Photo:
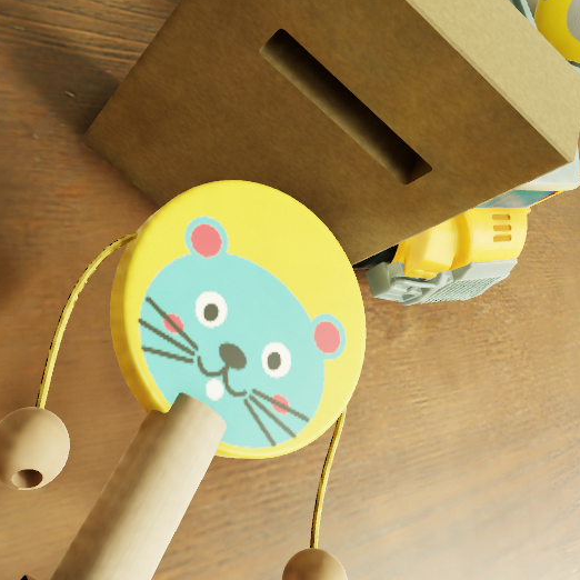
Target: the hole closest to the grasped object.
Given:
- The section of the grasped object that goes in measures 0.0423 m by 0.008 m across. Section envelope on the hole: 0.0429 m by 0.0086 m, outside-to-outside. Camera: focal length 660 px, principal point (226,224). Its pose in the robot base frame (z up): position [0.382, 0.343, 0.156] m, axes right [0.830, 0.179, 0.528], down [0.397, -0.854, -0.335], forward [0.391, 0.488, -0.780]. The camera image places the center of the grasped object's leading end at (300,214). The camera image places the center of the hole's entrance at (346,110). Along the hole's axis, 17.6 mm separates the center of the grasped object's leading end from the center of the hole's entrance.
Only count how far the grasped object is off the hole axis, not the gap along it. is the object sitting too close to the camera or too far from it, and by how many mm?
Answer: too far from the camera, 15.2 mm
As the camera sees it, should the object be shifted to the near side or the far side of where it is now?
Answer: the near side
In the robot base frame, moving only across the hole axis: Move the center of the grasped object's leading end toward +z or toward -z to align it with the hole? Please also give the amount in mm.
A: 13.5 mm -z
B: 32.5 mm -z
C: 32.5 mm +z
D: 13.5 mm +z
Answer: D
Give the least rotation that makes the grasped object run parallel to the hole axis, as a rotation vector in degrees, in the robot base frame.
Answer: [-5, 2, -2]
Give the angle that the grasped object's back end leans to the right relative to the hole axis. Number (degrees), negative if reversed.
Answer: -1
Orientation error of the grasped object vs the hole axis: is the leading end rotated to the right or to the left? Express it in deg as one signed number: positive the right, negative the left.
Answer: 1
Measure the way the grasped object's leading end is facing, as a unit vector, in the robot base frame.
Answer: [0.28, 0.96, 0.10]
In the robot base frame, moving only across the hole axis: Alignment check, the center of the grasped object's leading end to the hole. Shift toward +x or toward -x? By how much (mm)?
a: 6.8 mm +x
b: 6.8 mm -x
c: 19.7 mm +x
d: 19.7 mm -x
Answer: b
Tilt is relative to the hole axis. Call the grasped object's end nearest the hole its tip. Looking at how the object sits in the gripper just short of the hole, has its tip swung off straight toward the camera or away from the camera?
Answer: Its tip has swung 6° toward the camera.
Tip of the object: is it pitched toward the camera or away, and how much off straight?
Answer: Toward, 6°
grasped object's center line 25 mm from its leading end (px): (247,311)
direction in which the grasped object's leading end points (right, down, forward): [0.45, -0.74, 0.50]
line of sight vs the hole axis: 41°
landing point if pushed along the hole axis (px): (328,160)
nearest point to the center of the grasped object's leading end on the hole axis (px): (317,165)
